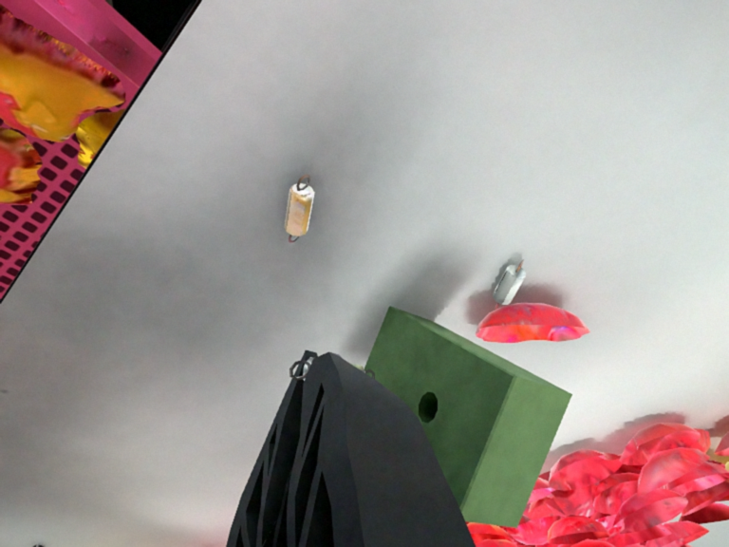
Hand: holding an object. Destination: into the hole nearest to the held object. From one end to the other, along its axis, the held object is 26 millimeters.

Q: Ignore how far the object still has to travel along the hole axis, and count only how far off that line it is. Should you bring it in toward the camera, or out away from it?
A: Out away from it
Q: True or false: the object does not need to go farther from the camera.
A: False
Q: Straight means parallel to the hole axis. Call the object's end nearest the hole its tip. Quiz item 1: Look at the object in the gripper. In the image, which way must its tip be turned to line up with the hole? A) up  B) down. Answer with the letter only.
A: B
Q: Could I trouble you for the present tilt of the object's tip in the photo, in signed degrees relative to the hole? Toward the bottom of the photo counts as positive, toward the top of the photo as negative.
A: -6°
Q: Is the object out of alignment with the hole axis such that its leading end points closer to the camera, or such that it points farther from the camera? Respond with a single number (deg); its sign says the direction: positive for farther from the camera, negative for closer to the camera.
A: 5
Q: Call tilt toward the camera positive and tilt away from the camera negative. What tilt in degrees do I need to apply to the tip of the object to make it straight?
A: +5°
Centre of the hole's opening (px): [427, 407]
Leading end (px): [374, 379]
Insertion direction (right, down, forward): [0.84, 0.32, 0.43]
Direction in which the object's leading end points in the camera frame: [0.82, 0.23, 0.53]
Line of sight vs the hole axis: 52°
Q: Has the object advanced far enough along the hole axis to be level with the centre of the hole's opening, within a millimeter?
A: No
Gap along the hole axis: 2.5 cm
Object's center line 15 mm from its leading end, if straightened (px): [327, 367]
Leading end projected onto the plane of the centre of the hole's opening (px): [442, 398]
